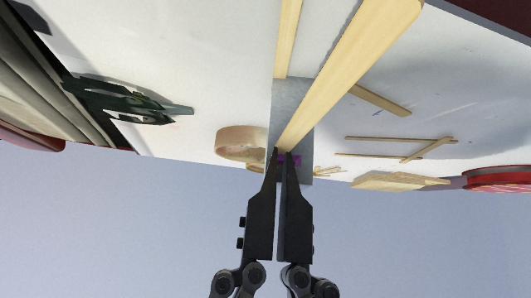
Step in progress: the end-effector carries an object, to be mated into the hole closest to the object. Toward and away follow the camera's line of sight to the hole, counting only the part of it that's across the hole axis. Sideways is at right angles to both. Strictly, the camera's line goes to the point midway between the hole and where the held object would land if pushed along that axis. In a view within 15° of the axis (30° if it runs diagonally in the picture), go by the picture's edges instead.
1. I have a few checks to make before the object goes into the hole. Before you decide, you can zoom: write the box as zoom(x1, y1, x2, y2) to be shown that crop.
zoom(230, 100, 330, 200)
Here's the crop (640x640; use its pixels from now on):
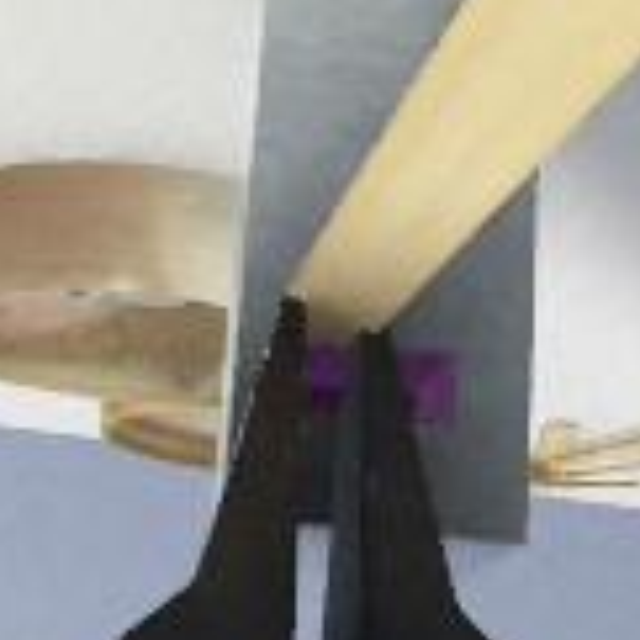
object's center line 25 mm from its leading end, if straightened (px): (350, 244)
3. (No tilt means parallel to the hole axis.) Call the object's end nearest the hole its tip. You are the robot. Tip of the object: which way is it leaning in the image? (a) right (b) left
b
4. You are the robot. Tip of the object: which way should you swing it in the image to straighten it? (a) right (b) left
a
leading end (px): (318, 326)
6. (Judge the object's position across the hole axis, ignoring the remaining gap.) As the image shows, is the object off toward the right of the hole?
No
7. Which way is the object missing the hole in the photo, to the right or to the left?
It's missing it to the left.
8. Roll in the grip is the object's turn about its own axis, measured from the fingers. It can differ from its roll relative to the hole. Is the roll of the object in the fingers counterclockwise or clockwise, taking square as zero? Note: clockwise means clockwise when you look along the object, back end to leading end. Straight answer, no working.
clockwise
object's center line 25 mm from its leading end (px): (371, 258)
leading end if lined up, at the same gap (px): (382, 368)
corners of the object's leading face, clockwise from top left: (284, 299), (360, 338), (353, 354), (276, 314)
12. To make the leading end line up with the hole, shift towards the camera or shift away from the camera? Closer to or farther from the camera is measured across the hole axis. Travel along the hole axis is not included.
towards
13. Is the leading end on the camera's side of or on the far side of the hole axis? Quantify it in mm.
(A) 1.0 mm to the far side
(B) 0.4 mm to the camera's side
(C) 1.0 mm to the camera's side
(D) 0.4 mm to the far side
A
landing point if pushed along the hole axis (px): (313, 340)
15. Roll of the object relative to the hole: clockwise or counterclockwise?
clockwise
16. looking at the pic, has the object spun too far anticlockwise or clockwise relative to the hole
clockwise
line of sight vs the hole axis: 15 degrees
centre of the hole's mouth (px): (374, 381)
